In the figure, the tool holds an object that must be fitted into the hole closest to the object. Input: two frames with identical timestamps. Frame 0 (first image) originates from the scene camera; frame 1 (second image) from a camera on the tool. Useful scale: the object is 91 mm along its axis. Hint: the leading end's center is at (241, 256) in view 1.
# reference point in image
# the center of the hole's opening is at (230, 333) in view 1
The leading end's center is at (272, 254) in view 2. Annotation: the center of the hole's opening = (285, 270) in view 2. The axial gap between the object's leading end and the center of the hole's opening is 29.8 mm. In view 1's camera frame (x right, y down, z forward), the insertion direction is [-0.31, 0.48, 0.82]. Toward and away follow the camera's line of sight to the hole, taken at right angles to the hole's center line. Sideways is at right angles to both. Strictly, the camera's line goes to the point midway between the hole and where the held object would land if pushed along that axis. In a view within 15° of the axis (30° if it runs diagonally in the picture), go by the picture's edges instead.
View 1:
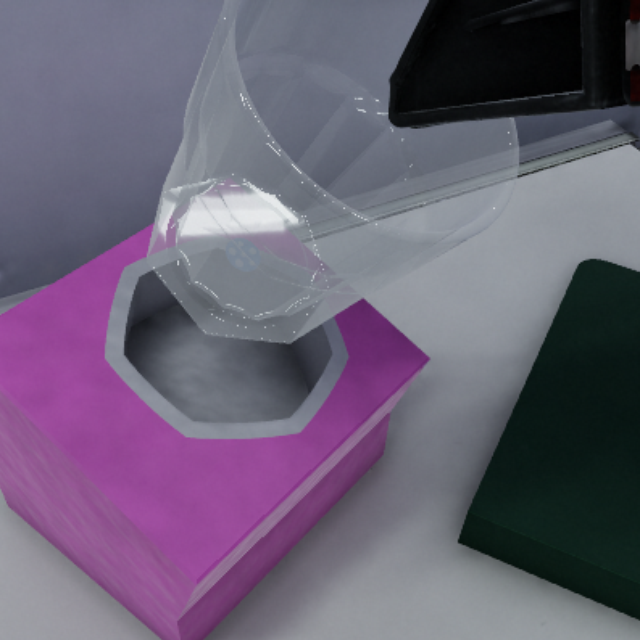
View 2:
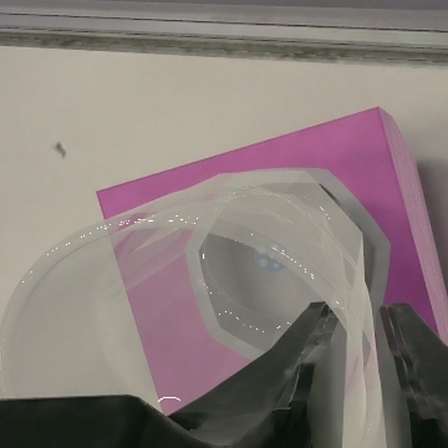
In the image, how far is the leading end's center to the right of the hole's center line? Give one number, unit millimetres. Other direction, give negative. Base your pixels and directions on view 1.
-5
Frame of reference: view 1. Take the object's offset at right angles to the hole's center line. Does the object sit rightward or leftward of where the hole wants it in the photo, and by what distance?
Leftward, 5 mm
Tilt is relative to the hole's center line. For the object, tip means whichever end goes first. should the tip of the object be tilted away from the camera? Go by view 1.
no
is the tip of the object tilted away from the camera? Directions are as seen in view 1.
yes
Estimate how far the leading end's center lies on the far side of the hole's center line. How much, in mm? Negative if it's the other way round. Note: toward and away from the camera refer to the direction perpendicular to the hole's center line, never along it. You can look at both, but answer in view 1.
11
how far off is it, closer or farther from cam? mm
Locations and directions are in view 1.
farther, 11 mm
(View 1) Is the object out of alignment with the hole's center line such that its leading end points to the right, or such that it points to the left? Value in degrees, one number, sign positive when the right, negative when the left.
-13.2
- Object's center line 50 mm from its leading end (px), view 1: (310, 176)
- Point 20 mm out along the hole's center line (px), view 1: (241, 301)
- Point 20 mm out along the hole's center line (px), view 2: (270, 278)
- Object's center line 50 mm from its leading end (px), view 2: (235, 317)
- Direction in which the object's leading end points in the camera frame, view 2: [0.06, -0.33, 0.94]
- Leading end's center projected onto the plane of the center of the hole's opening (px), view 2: (295, 244)
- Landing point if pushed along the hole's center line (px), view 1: (225, 306)
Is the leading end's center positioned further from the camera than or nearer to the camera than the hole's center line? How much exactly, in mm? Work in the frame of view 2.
Nearer, 9 mm
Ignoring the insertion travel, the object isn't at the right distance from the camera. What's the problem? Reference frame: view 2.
It's too close to the camera.
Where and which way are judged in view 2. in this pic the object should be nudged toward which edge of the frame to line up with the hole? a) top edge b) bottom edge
b
